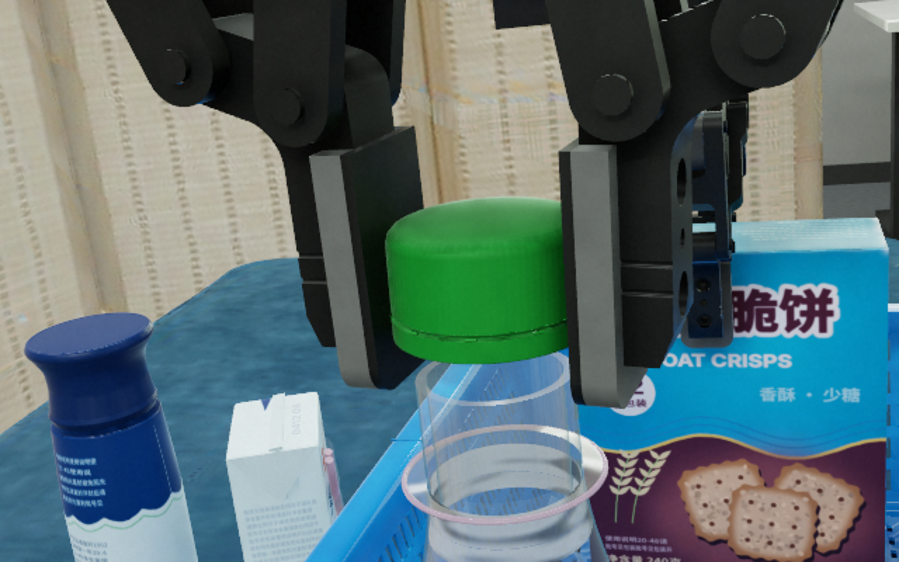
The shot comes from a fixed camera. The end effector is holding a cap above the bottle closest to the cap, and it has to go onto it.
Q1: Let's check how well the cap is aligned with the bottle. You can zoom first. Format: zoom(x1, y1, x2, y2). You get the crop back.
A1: zoom(330, 120, 680, 470)
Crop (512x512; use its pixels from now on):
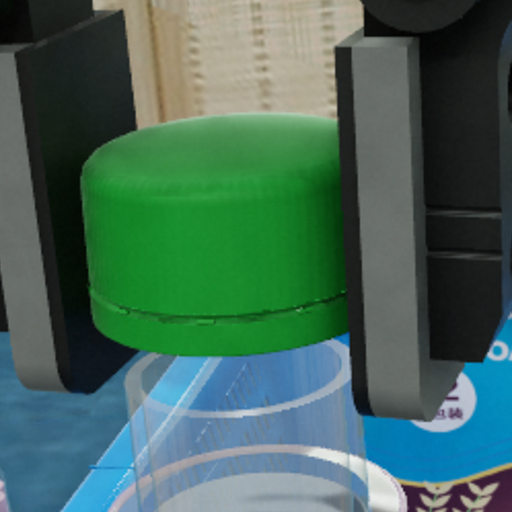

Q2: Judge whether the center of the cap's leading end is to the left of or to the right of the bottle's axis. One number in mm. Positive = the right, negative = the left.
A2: 0.8

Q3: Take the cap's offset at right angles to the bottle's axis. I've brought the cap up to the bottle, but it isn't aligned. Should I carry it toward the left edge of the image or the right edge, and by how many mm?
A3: The left edge, 0.8 mm

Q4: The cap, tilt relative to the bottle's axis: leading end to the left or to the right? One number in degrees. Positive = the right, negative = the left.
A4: -0.9

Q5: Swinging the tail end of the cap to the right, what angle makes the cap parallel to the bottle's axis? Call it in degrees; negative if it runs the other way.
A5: -0.9

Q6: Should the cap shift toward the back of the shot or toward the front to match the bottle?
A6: Toward the back

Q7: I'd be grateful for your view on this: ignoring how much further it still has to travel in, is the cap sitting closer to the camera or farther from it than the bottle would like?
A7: closer

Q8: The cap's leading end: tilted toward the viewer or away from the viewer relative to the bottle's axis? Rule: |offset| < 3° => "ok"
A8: ok
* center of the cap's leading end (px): (240, 302)
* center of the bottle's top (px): (239, 370)
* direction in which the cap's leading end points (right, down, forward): [0.09, 0.95, 0.29]
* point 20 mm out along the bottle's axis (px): (220, 190)
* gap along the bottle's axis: 8.5 mm
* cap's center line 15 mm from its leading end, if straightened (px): (225, 162)
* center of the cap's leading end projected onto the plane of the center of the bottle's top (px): (248, 378)
